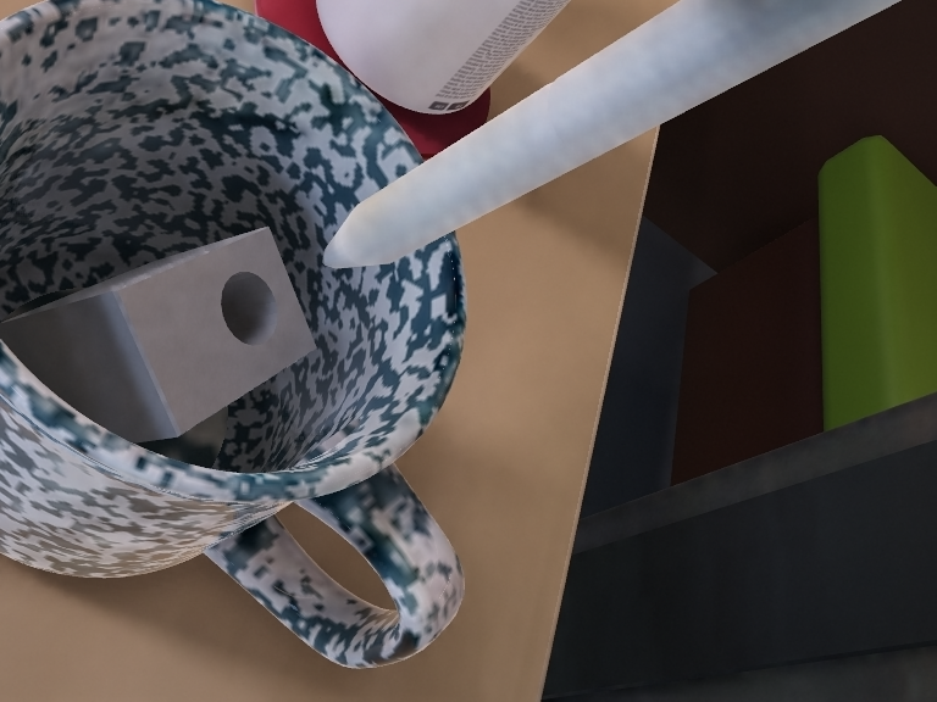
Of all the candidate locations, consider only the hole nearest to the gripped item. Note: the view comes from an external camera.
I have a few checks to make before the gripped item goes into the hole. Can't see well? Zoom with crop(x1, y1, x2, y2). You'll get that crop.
crop(80, 20, 620, 560)
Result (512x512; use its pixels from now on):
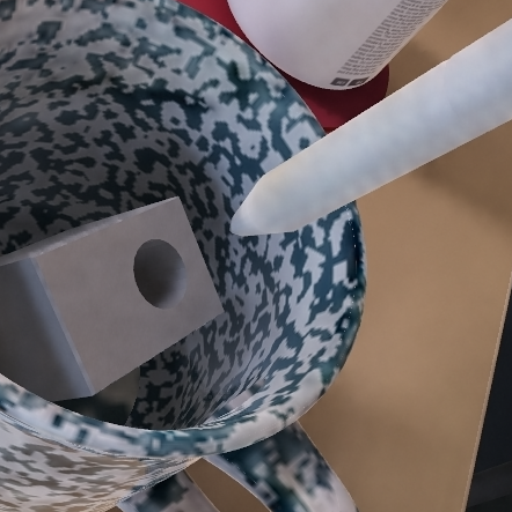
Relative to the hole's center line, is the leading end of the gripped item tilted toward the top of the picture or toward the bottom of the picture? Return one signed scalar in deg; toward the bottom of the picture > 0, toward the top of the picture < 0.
+8
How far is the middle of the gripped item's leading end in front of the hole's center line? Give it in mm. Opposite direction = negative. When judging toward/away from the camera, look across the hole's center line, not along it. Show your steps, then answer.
Leading end at [232, 229], hole at [161, 274]
Gap along the axis ≈ 24.3 mm
Pushed straight in, it lands at [139, 254]
Its miss has a component of 15.2 px toward the viewer
Scale that way ≈ 3.7 px/mm
Offset = 15.2 / 3.7 = 4.1 mm
Answer: +4.1
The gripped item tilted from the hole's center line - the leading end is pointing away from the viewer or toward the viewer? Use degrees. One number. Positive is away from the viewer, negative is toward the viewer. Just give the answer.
+15
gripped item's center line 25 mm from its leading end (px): [313, 183]
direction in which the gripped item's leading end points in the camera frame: [-0.63, 0.22, 0.74]
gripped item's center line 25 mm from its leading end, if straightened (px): [346, 199]
